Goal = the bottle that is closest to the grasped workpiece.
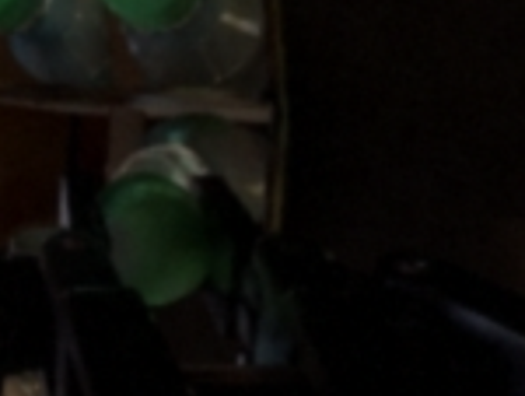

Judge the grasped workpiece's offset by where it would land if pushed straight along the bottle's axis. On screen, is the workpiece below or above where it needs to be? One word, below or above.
below

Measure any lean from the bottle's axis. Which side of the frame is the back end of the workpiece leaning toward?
Right

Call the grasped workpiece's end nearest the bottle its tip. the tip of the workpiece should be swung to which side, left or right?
right

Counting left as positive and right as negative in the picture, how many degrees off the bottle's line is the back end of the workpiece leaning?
-23°

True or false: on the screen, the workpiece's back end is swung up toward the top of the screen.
False

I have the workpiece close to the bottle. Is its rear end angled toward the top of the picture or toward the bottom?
Bottom

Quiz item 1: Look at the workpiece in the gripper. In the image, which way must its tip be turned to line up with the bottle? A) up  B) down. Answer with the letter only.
B

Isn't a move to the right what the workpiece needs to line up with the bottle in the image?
No
